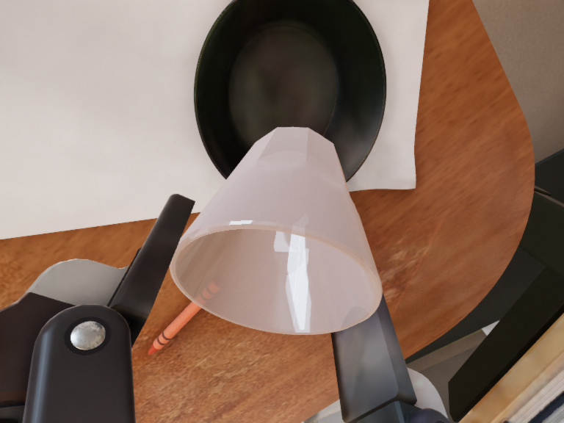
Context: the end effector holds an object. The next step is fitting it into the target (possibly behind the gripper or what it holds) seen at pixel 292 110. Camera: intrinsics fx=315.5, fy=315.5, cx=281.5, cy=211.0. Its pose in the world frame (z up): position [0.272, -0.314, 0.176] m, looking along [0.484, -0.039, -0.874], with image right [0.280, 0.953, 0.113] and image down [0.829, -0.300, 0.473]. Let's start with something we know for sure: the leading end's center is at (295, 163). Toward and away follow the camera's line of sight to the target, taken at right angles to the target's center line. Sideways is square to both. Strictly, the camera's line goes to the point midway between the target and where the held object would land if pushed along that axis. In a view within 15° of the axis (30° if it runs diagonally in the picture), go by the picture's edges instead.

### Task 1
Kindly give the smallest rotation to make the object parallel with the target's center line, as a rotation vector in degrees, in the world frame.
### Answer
[-19, -14, 0]
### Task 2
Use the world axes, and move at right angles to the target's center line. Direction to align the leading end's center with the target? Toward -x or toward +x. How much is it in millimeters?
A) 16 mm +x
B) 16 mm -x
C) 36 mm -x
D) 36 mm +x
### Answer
B
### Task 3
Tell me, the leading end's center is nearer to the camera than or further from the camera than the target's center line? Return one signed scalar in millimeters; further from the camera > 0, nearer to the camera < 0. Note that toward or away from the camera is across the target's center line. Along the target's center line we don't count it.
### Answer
14
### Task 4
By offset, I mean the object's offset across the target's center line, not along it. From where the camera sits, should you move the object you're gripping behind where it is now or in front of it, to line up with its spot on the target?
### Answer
In front
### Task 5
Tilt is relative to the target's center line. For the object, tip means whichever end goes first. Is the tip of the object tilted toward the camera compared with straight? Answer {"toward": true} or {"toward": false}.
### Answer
{"toward": true}
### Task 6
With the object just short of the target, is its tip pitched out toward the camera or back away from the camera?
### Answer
Out toward the camera
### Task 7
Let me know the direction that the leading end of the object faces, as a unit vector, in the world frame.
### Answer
[-0.24, 0.33, -0.91]
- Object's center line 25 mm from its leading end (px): (287, 208)
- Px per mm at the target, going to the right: 2.4
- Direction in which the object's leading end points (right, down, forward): [0.14, -0.73, 0.67]
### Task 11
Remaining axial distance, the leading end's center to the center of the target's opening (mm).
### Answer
Can't tell exactly from nearly end-on: about 12 to 27 mm. A side view would settle it.
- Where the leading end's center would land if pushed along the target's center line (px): (289, 150)
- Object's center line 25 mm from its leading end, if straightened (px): (306, 189)
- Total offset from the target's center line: 17 mm
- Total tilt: 24°
